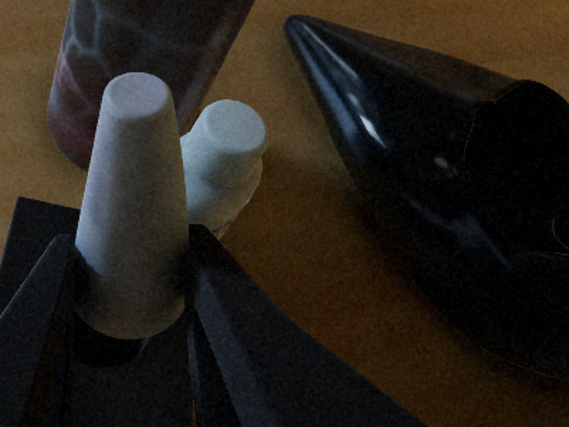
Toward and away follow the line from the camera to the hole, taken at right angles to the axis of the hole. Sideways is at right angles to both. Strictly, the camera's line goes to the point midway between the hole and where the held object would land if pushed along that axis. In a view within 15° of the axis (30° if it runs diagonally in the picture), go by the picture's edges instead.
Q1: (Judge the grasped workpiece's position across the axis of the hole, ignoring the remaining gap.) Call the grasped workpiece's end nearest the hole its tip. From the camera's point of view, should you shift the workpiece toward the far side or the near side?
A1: The far side
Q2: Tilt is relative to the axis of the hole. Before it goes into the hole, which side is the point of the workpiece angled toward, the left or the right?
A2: It's angled toward the right.
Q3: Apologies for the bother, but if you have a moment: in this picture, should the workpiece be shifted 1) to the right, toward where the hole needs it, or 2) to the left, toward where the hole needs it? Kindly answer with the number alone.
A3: 2
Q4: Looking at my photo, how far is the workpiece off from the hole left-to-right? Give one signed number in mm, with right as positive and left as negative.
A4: +2 mm
